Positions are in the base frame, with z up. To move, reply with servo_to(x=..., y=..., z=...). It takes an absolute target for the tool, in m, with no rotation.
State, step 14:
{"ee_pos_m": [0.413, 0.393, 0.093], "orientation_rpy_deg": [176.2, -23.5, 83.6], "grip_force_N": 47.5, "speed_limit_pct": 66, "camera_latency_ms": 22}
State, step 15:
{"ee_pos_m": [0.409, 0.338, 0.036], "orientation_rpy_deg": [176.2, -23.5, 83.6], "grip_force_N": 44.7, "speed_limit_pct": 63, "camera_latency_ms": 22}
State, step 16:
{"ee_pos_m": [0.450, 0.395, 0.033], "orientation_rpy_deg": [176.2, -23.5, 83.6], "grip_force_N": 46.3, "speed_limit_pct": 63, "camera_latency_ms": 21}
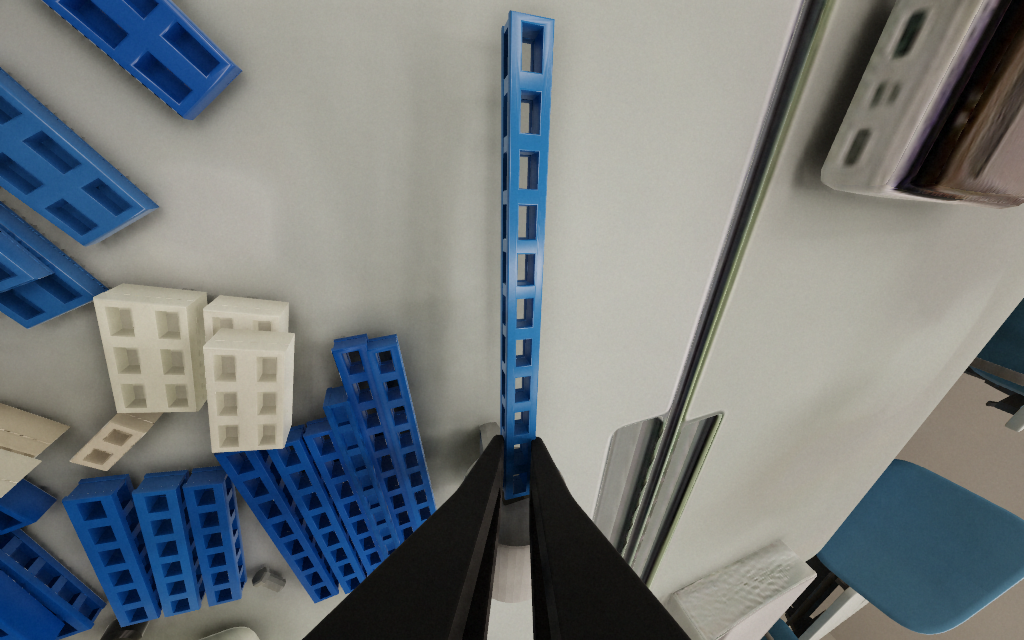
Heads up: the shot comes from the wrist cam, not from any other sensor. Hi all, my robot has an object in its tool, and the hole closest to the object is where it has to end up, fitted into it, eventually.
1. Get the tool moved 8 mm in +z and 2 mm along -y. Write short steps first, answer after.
Now at [0.450, 0.395, 0.033]
Move by [0.000, -0.002, 0.008]
x: 0.450 + 0.000 = 0.450
y: 0.395 - 0.002 = 0.393
z: 0.033 + 0.008 = 0.041
Answer: servo_to(x=0.450, y=0.393, z=0.041)
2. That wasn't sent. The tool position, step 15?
[0.409, 0.338, 0.036]
